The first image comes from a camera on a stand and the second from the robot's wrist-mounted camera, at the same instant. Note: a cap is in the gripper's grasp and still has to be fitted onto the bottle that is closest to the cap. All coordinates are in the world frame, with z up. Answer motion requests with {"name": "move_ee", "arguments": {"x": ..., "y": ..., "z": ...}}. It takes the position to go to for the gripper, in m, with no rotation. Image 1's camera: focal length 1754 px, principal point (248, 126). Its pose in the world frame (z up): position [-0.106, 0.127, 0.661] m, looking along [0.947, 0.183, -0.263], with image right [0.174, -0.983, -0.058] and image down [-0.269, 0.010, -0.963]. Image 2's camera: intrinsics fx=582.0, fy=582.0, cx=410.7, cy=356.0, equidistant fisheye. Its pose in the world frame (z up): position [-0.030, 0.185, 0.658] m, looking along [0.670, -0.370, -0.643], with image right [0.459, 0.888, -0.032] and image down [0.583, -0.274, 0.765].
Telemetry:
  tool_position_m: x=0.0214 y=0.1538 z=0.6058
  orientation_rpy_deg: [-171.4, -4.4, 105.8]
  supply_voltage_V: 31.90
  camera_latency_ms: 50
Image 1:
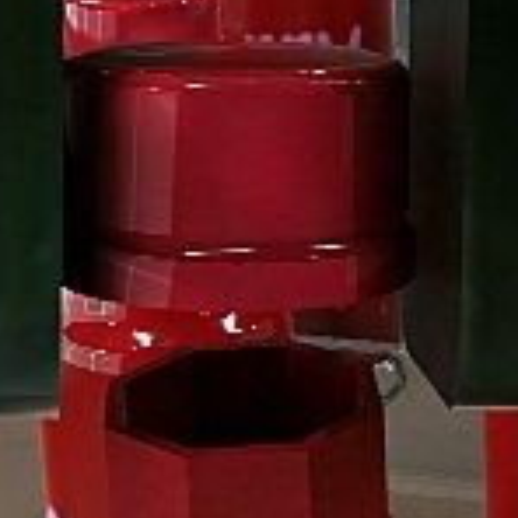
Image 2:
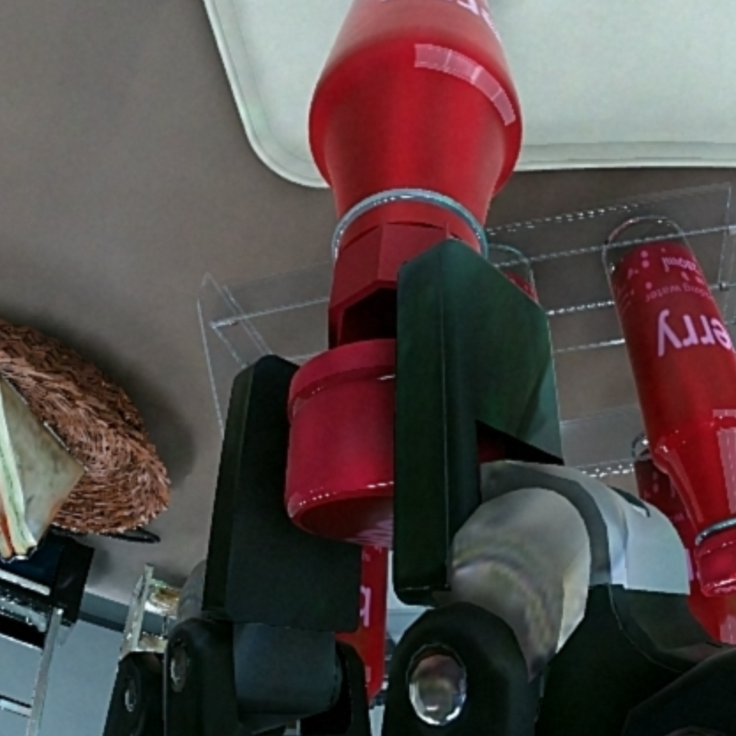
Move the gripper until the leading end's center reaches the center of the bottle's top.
{"name": "move_ee", "arguments": {"x": 0.0219, "y": 0.1538, "z": 0.5948}}
